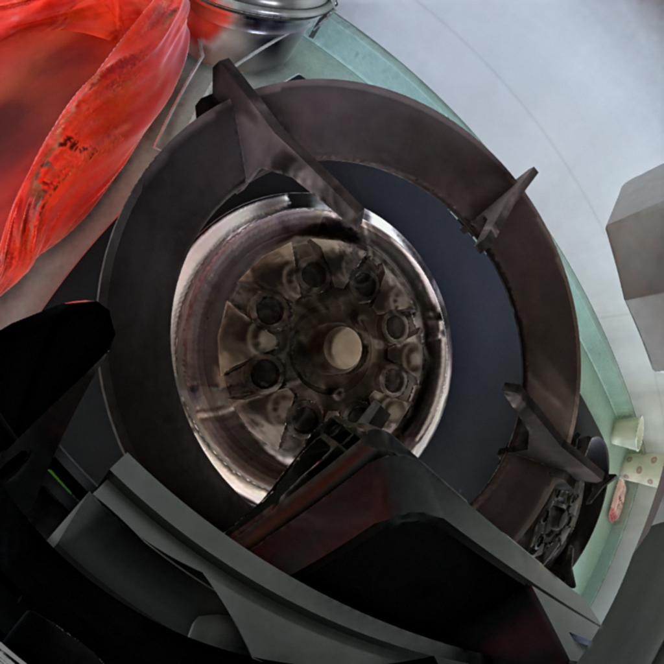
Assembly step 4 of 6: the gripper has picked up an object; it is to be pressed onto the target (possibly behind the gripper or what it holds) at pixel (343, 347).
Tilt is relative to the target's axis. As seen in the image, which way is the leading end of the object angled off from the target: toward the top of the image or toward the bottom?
bottom
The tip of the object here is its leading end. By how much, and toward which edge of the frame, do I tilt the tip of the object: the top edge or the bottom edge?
9° toward the top edge
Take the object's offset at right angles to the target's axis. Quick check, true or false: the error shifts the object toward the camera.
False
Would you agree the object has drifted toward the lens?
No
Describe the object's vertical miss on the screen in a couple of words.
Too far up
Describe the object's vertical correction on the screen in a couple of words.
Move it down
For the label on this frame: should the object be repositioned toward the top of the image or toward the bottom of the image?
Bottom
